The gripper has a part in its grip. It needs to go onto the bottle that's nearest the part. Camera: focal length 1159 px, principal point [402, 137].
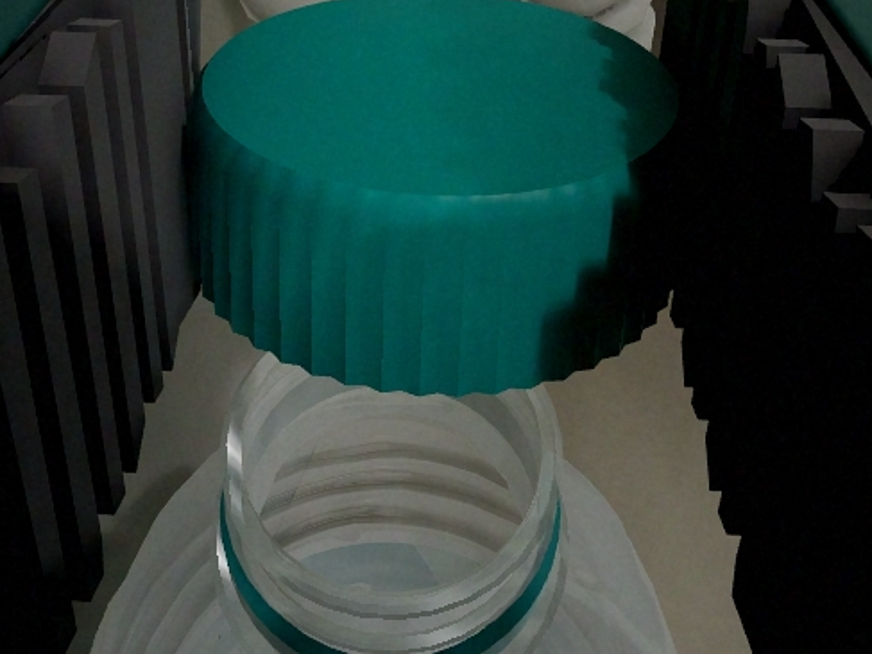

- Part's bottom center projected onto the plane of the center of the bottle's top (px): [422, 410]

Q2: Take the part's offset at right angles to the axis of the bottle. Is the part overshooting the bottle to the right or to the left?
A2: right

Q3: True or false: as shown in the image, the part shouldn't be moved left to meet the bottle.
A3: False

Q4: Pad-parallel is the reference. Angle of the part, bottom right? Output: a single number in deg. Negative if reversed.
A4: 0
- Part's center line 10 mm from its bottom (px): [438, 104]

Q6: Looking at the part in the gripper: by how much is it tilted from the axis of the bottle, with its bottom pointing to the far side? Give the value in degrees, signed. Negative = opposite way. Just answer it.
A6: -21

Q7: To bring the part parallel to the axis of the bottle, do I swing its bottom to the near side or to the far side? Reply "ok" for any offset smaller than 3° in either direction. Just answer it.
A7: Far side
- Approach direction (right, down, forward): [-0.02, 0.66, 0.75]
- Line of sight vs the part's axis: 57°
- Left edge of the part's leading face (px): [195, 230]

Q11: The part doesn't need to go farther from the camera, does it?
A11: No, it doesn't.

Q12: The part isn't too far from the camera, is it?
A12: Yes, it is.
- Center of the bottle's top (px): [391, 438]
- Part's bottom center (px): [433, 238]
